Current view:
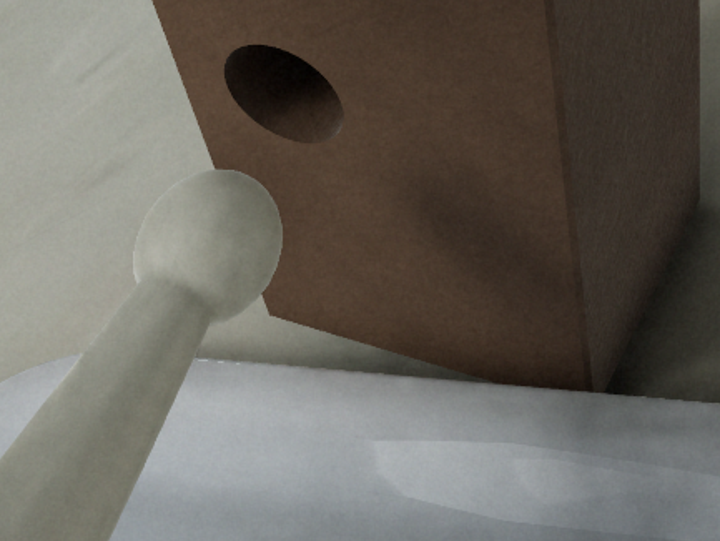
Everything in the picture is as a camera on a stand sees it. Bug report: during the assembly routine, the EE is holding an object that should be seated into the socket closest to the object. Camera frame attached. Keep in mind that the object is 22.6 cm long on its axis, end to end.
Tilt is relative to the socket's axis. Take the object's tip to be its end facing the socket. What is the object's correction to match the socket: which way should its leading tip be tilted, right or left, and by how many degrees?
Right, 3 degrees
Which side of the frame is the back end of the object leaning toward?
Right
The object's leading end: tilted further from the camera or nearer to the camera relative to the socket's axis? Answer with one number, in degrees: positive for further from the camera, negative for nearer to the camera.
-2
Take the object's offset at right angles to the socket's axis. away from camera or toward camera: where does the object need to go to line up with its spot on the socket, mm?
away from camera, 3.6 mm
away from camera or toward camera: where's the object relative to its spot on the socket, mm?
toward camera, 3.6 mm
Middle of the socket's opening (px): (282, 95)
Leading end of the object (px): (247, 183)
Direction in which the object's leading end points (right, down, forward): [0.48, -0.79, 0.39]
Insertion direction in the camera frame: [0.52, -0.74, 0.42]
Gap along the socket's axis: 14.9 mm
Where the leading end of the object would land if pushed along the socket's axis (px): (311, 93)
